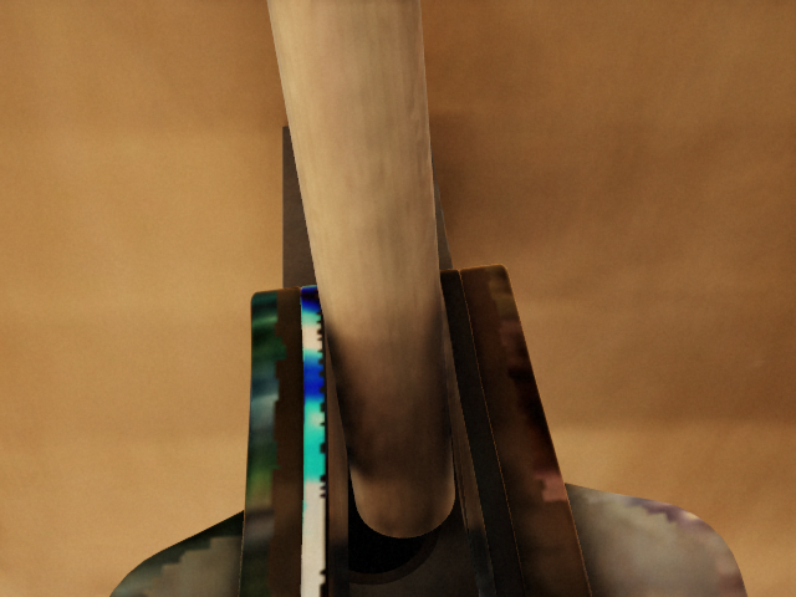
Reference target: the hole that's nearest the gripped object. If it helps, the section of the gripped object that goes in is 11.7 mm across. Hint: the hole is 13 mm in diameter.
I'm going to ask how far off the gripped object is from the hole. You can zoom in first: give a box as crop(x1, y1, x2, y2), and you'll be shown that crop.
crop(260, 207, 650, 597)
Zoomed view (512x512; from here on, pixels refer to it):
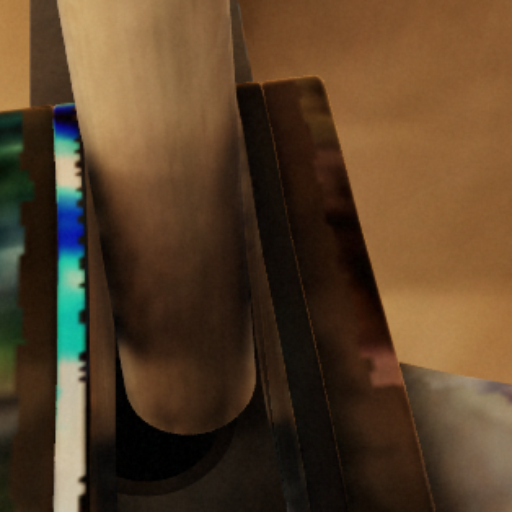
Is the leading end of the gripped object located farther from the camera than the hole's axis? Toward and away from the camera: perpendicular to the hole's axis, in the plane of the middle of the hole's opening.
yes
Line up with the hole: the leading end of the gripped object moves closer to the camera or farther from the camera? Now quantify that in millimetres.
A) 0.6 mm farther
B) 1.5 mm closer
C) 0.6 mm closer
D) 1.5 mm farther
B
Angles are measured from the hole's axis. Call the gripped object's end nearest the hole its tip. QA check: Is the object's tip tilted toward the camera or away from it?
The tip is tilted 9.4° toward the camera.
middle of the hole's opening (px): [149, 412]
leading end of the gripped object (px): [191, 385]
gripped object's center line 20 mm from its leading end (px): [171, 221]
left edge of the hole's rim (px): [76, 424]
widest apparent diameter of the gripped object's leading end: 130 px
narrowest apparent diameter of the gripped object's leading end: 102 px
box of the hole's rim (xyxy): [77, 348, 222, 481]
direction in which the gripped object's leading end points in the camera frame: [0.08, 0.78, 0.62]
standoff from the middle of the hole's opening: 0.9 mm
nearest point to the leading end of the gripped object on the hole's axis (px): [148, 407]
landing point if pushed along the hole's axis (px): [191, 390]
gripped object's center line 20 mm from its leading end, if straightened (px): [173, 253]
